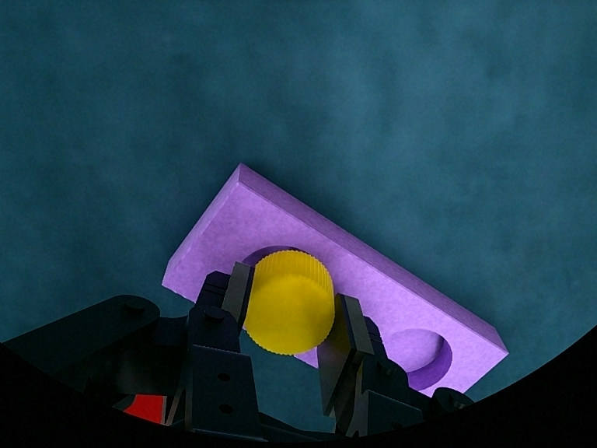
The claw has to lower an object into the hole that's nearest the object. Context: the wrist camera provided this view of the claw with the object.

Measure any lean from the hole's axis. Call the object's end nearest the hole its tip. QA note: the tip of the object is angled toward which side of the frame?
Right
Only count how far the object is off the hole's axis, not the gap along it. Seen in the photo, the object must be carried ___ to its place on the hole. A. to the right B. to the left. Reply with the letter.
B
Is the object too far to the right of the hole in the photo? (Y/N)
Y
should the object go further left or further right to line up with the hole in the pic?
further left
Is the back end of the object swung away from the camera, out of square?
No
